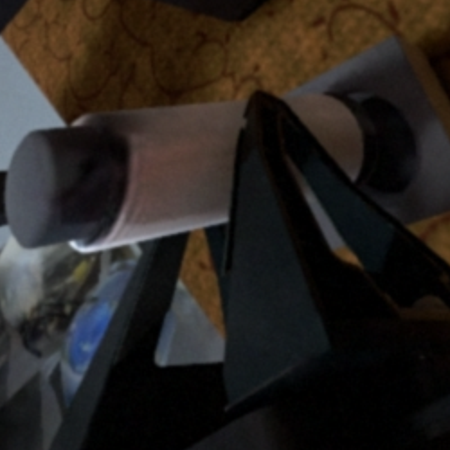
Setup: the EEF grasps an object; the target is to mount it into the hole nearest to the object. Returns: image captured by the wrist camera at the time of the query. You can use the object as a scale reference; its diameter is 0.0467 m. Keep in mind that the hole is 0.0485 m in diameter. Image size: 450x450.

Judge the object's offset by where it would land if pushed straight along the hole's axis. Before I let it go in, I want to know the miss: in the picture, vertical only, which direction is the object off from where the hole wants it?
Up

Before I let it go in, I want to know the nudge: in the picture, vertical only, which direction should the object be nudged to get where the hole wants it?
Down

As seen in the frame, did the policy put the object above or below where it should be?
Above

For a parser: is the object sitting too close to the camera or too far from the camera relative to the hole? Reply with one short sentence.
It is too far from the camera.

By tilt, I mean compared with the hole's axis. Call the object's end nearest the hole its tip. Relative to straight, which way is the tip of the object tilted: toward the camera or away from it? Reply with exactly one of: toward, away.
toward

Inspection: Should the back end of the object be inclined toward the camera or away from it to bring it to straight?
The back end should be inclined 4° toward the camera.

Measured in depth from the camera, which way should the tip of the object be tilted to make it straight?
Away from the camera
